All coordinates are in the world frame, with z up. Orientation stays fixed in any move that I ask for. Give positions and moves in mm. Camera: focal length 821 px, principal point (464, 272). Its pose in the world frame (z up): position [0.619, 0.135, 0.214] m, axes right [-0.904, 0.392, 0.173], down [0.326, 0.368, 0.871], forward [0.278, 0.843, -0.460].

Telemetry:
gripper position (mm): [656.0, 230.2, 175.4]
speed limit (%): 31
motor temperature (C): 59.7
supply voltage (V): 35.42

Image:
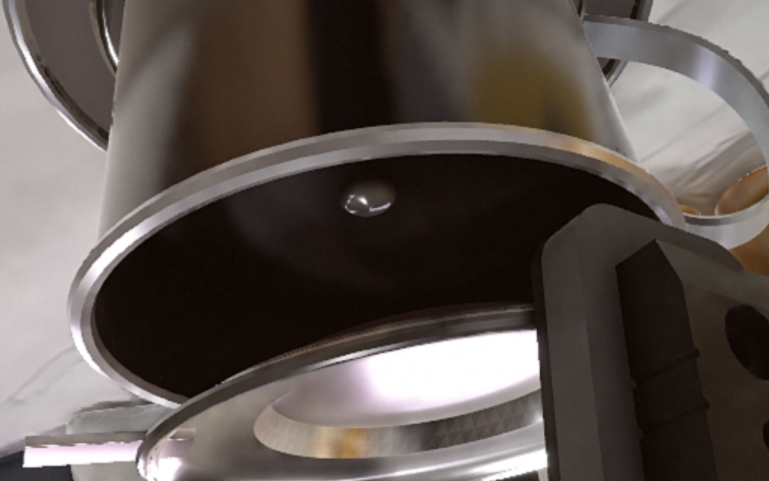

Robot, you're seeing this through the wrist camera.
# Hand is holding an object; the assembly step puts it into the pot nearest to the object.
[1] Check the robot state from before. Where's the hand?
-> [656.0, 230.2, 175.4]
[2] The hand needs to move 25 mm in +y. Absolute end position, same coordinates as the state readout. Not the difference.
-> [656.0, 255.2, 175.4]
